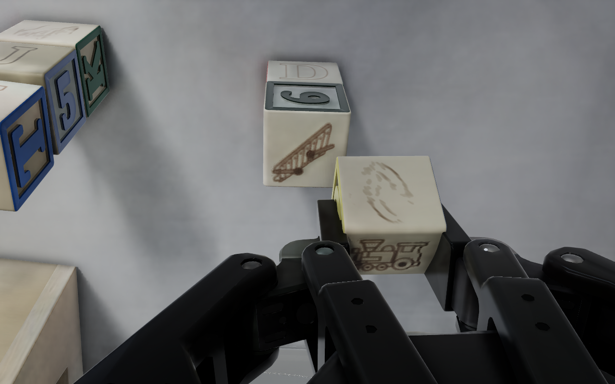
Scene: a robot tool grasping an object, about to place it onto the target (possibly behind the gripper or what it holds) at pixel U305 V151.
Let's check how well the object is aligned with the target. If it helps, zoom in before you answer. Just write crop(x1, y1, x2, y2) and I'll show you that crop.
crop(180, 40, 500, 360)
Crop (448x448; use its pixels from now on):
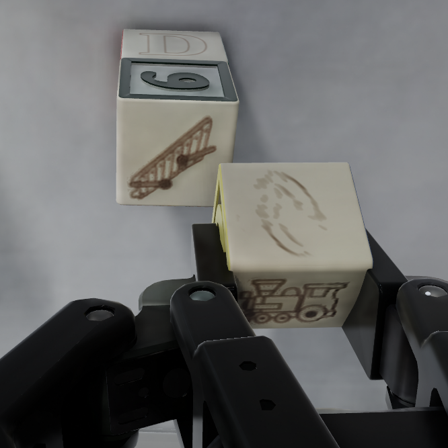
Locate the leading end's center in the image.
[275, 197]
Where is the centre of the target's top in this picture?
[175, 156]
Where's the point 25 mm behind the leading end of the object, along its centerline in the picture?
[289, 285]
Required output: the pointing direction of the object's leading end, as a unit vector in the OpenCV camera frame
[-0.04, -0.80, 0.60]
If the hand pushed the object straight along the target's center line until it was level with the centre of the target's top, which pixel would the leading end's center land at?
[267, 173]
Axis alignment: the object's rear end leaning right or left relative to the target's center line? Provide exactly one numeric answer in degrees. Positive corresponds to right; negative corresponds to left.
-4
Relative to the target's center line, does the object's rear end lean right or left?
Left
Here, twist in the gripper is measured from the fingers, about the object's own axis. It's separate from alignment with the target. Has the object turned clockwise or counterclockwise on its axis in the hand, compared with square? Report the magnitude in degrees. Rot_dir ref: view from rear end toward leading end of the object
Clockwise, 1 deg
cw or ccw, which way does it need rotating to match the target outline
cw
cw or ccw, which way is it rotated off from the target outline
ccw
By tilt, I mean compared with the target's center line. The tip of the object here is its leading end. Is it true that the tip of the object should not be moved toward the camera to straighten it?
Yes
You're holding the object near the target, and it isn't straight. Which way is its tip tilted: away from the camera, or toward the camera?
toward
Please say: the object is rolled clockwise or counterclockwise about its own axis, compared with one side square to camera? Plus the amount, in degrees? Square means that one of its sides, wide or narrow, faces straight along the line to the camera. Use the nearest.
Clockwise, 14 deg
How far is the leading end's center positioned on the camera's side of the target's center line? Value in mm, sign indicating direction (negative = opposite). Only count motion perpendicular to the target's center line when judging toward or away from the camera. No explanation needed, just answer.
-10
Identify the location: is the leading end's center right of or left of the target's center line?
Right
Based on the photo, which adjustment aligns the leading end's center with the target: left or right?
Left
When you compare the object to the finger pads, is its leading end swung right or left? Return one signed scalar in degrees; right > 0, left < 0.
0
